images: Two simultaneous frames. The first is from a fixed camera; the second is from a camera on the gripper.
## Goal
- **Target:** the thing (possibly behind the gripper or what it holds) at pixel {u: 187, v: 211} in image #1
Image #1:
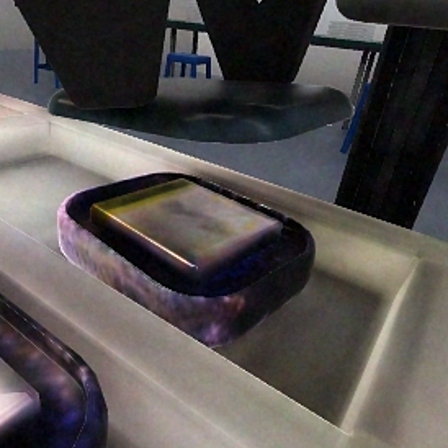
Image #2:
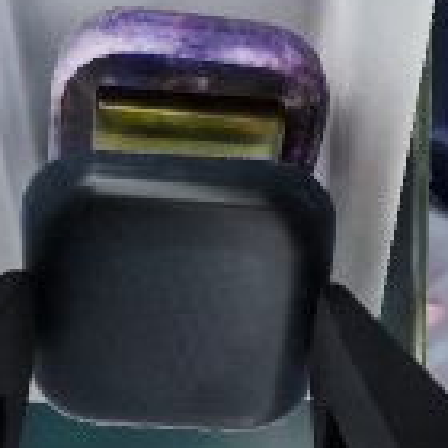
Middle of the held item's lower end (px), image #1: (197, 111)
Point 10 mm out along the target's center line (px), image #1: (191, 162)
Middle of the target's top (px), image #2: (182, 187)
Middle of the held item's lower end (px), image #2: (175, 297)
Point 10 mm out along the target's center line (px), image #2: (178, 240)
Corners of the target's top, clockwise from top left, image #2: (91, 102), (288, 120), (261, 261), (88, 247)
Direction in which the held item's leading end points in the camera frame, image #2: [0.01, -0.50, 0.87]
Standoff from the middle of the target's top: 19.4 mm
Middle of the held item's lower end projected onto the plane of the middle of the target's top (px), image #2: (183, 188)
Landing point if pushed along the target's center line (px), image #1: (188, 210)
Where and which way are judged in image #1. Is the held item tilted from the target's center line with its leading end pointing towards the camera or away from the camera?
Towards
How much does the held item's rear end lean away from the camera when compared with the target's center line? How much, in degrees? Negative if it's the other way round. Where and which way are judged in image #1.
+4
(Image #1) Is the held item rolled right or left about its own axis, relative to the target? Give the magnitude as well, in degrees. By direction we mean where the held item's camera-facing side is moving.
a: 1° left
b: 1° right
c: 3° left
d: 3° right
d
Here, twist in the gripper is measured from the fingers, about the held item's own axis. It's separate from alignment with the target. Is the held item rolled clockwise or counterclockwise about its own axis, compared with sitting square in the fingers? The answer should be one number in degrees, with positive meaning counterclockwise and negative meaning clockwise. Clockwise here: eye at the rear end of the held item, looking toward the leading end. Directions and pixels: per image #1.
-1
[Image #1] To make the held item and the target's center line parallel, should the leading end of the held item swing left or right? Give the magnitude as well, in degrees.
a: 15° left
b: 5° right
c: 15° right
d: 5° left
d
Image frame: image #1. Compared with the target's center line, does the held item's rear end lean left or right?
Left
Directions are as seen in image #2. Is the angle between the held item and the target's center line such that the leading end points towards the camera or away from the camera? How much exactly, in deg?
Away, 6°
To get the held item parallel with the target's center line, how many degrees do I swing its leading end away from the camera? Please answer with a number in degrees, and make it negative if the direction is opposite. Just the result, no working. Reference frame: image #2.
-6
